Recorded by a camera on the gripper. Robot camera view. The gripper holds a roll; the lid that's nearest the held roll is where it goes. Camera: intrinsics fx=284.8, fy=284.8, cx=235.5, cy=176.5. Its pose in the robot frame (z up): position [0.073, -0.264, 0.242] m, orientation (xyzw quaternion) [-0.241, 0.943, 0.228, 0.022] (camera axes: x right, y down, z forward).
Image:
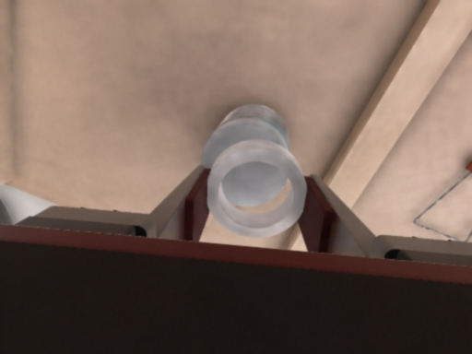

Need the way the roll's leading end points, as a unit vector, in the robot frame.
[0.07, 0.03, -1.00]
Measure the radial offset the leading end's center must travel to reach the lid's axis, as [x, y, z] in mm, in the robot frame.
[7.3, 3.5, 0.0]
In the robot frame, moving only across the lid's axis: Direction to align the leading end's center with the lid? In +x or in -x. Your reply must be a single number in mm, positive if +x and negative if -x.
7.3
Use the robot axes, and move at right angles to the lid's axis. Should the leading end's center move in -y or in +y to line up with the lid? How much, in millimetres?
3.5 mm +y
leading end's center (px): (255, 183)
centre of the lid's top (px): (243, 168)
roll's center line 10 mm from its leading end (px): (255, 193)
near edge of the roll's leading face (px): (267, 140)
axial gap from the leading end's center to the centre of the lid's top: 17.6 mm
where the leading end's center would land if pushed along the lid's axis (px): (258, 169)
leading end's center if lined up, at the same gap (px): (239, 182)
